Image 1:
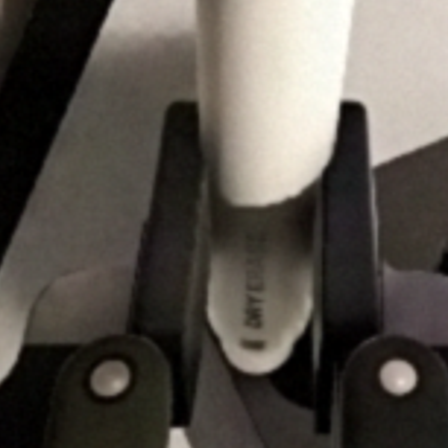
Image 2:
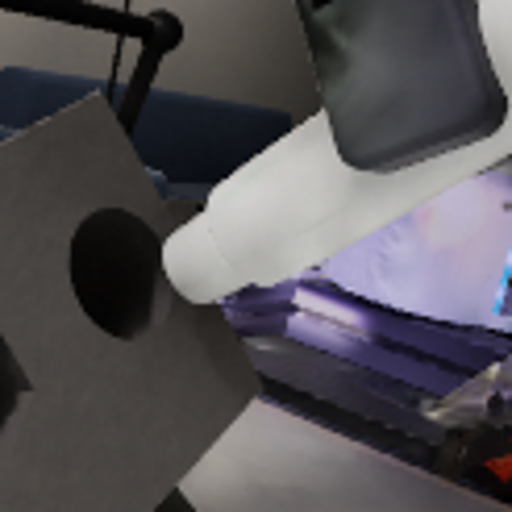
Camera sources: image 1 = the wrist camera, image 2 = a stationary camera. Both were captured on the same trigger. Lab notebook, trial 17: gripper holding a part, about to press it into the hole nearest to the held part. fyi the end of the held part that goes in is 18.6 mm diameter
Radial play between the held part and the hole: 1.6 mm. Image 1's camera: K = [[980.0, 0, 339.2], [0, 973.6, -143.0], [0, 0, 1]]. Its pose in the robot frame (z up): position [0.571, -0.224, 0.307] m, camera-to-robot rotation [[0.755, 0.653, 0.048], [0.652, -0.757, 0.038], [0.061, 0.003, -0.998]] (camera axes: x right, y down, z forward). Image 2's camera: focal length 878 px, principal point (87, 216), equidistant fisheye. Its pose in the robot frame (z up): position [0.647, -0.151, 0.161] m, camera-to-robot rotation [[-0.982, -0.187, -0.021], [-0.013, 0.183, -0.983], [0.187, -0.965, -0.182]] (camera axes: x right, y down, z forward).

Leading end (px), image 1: (258, 337)
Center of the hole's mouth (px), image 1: (322, 351)
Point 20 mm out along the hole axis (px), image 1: (328, 282)
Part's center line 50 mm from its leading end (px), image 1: (264, 192)
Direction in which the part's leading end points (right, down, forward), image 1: [-0.07, 0.75, 0.65]
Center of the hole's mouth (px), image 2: (123, 273)
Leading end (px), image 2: (190, 269)
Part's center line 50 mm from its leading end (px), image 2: (430, 119)
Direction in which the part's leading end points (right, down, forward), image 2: [-0.57, 0.44, 0.69]
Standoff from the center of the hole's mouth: 0.0037 m
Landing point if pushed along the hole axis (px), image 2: (175, 274)
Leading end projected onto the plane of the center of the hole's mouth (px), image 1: (257, 349)

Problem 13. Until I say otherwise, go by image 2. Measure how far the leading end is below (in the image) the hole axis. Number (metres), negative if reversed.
0.0029

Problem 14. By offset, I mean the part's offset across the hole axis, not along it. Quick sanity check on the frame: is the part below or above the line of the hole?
Below

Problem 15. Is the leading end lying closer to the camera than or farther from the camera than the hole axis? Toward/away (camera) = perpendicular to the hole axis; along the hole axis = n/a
Farther

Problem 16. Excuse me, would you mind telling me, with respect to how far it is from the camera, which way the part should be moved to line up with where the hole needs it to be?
Nearer the camera

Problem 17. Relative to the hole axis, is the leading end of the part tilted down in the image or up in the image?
Down

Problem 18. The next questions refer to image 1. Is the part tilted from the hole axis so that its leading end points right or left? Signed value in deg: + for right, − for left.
-1

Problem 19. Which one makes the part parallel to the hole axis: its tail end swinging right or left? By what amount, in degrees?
Left, 1°
